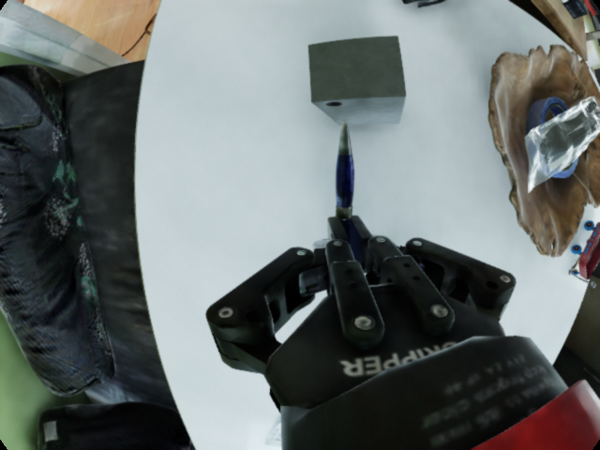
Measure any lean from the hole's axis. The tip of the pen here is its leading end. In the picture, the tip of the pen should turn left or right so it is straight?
left
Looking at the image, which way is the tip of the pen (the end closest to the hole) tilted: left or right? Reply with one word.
right
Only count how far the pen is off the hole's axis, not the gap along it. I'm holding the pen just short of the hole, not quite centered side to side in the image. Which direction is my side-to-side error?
Rightward.
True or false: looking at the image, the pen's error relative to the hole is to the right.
True
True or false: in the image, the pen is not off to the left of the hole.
True
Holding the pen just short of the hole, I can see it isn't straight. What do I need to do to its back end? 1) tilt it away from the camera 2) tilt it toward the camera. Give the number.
2
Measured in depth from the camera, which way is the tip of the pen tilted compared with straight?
Toward the camera
